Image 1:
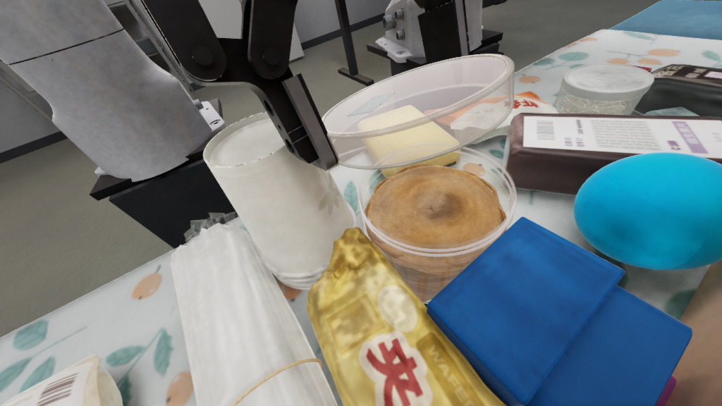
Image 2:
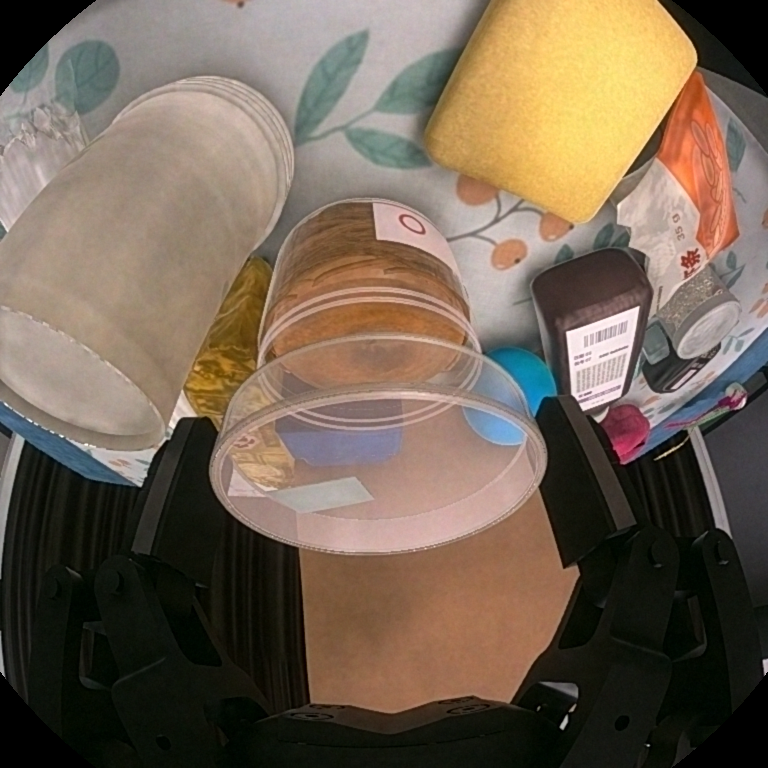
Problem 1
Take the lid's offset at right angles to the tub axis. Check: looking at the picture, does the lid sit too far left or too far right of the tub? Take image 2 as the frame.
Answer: Too far right
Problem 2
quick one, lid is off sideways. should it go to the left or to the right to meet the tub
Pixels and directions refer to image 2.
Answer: to the left
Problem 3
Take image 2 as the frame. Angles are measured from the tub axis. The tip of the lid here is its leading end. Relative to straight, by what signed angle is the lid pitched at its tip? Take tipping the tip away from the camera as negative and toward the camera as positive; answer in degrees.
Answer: -13.7°
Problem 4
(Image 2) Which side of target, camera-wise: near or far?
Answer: Near.
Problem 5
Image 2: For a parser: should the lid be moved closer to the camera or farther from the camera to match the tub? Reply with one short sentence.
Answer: It should be moved farther from the camera.
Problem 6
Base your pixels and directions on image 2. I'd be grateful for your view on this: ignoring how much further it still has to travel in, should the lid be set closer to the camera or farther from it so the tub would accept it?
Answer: farther
